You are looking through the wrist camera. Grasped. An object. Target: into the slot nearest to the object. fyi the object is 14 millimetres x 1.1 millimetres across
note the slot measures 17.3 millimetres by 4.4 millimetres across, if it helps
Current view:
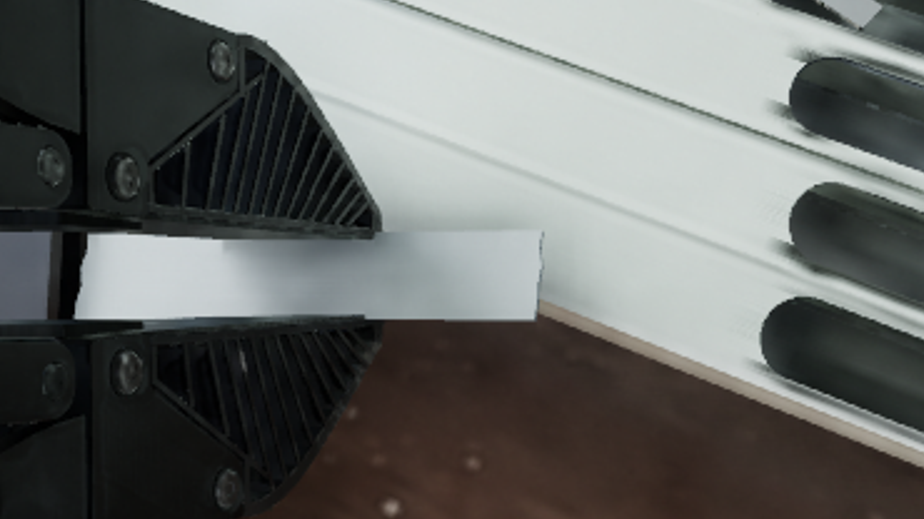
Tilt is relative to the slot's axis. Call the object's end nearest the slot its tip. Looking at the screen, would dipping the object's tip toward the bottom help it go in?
Yes

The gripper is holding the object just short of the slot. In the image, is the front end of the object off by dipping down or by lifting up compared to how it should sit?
up

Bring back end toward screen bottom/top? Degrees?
Toward screen top, 4°

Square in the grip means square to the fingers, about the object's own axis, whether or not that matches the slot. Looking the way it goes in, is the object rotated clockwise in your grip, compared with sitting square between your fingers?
Yes

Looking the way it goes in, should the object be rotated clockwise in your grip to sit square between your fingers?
No

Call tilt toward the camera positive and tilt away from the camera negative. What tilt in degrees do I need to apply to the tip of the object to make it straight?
+2°

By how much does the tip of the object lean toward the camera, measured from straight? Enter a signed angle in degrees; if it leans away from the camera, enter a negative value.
-2°
